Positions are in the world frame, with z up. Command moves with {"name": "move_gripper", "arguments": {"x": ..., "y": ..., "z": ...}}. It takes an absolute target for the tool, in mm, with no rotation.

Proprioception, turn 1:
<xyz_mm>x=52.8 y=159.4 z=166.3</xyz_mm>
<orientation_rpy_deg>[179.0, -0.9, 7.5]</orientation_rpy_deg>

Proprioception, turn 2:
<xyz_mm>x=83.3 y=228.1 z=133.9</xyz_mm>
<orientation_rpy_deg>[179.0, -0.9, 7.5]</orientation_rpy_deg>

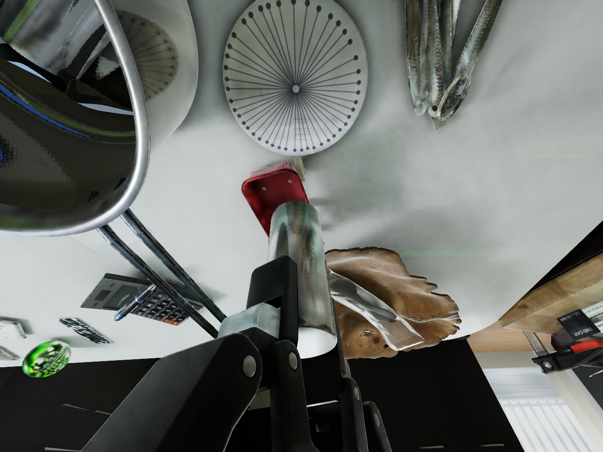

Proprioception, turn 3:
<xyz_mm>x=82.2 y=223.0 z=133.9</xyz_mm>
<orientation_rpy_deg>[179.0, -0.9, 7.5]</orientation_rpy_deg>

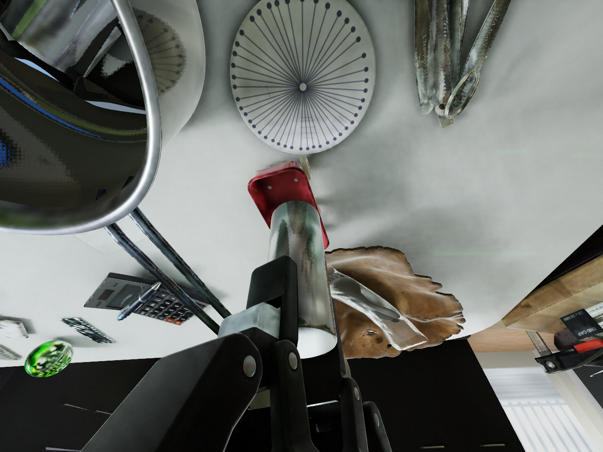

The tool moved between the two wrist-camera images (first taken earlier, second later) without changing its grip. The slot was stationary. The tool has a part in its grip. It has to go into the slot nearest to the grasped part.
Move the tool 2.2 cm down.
{"name": "move_gripper", "arguments": {"x": 82.2, "y": 223.0, "z": 111.9}}
